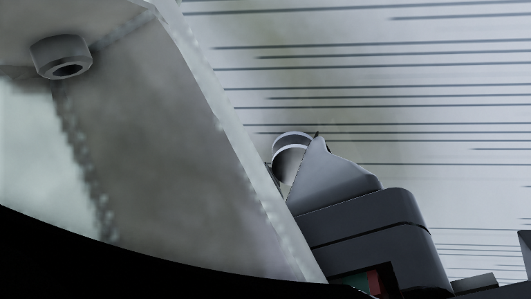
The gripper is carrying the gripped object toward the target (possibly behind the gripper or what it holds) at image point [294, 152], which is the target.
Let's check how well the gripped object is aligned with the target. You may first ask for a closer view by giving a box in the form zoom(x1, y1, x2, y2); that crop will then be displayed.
zoom(260, 110, 360, 210)
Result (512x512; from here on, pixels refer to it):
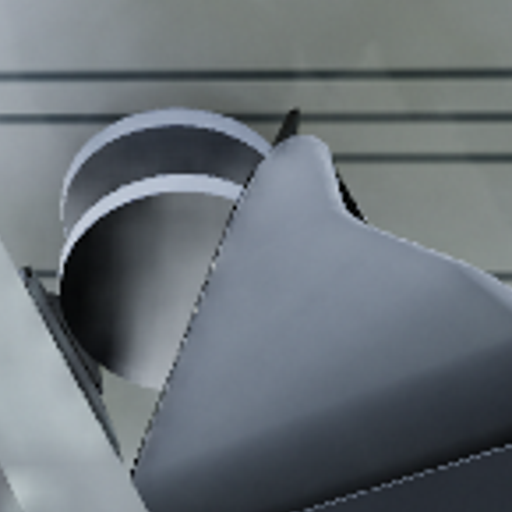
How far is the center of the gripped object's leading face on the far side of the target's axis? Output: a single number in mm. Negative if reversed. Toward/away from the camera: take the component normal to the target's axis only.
-2.4
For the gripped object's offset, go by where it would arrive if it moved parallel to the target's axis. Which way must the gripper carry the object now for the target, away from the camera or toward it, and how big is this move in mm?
Away from the camera, 2.4 mm.
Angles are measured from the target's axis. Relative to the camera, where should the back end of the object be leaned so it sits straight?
Away from the camera
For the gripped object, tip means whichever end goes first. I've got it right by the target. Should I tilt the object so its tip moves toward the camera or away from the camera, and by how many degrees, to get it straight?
Tip toward the camera, 5.0°
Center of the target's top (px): [177, 218]
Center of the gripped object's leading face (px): [183, 271]
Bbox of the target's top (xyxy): [61, 123, 295, 305]
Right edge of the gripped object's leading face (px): [307, 274]
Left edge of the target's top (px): [60, 215]
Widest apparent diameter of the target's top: 234 px
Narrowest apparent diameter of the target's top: 180 px
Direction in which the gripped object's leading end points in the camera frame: [0.07, -0.56, 0.83]
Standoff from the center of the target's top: 9.7 mm
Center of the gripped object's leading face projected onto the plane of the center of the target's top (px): [185, 196]
